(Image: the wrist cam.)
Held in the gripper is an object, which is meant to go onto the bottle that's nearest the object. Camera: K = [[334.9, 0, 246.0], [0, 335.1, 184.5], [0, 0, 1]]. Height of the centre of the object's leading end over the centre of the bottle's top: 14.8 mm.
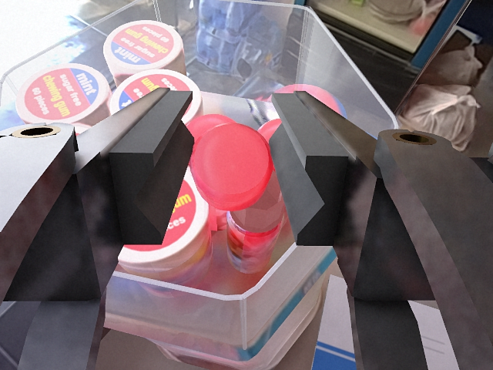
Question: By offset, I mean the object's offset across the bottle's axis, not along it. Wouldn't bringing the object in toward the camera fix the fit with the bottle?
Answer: No
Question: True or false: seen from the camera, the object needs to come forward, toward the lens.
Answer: False
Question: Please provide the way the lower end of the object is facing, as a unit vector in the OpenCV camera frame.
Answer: [-0.05, 0.26, 0.96]
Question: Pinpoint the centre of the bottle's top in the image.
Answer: [259, 189]
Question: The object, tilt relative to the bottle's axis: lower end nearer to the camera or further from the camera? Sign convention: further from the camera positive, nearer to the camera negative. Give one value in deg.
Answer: 14
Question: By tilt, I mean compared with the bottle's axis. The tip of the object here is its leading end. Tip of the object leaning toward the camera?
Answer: No
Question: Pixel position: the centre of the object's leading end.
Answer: [231, 175]
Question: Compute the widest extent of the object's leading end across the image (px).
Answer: 74
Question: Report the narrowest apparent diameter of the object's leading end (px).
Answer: 70
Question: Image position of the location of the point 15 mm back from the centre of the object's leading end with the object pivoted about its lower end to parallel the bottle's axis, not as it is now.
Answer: [231, 153]
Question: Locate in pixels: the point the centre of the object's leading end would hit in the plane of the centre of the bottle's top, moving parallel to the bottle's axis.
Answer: [231, 192]
